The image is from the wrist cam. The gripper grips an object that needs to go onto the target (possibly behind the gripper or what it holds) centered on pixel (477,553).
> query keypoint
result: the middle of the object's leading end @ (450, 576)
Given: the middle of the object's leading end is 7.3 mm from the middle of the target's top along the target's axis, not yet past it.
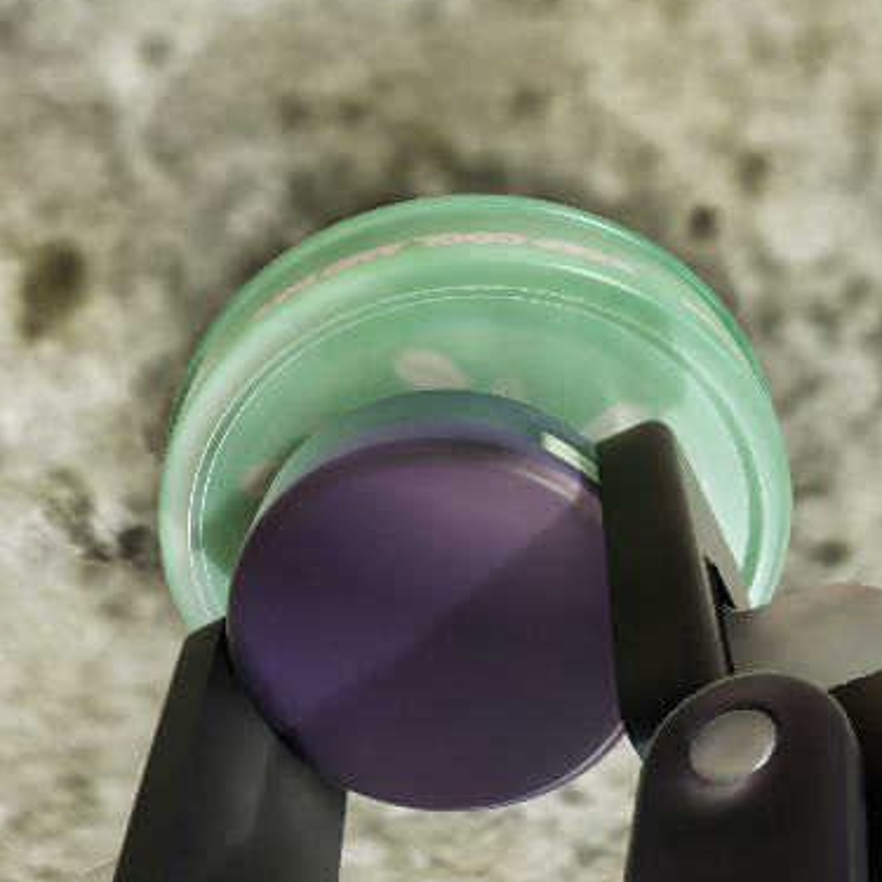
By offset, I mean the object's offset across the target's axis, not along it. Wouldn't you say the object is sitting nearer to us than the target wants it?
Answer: Yes
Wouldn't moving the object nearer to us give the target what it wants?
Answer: No
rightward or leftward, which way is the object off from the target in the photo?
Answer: leftward
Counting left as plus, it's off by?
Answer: 2.8 mm
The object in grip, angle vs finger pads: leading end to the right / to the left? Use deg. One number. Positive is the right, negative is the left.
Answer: -1
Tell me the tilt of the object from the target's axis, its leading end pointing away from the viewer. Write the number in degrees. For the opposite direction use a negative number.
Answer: 8
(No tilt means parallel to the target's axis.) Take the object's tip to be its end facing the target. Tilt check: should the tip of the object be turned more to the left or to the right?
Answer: left
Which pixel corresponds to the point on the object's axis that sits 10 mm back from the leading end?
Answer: (443, 630)
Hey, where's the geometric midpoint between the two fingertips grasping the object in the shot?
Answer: (455, 596)
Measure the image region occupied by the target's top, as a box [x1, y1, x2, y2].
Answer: [155, 248, 793, 774]
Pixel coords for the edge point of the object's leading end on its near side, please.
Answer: (442, 386)
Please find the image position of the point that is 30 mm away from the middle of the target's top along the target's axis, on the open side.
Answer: (491, 762)
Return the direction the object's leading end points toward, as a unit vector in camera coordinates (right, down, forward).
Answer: [0.03, -0.53, 0.85]
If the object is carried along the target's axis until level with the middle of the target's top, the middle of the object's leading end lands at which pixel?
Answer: (449, 534)
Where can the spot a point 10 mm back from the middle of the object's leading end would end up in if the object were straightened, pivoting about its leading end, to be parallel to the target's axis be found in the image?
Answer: (453, 642)
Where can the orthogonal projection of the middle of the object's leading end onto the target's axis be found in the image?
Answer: (480, 596)
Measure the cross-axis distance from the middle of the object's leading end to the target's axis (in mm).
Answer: 3.9 mm
